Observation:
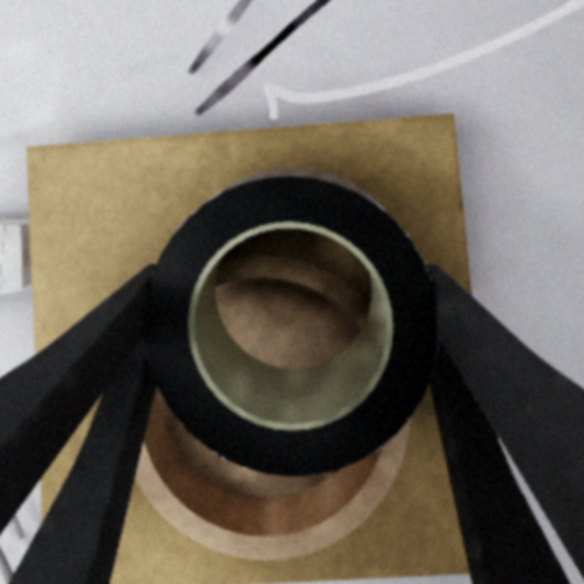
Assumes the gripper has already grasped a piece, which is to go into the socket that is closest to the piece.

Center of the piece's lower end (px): (293, 288)
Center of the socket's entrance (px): (262, 405)
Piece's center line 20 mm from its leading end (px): (289, 323)
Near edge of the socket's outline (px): (278, 278)
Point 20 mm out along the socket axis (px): (253, 462)
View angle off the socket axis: 29°
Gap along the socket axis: 3 mm
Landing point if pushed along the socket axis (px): (293, 284)
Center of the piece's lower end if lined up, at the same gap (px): (261, 412)

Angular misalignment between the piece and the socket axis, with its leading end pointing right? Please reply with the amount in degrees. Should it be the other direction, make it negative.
0

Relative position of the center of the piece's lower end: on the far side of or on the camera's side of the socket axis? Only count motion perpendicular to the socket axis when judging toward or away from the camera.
Camera's side

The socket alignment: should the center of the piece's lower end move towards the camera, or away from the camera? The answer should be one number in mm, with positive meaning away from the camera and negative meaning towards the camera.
29
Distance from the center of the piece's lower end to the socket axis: 30 mm
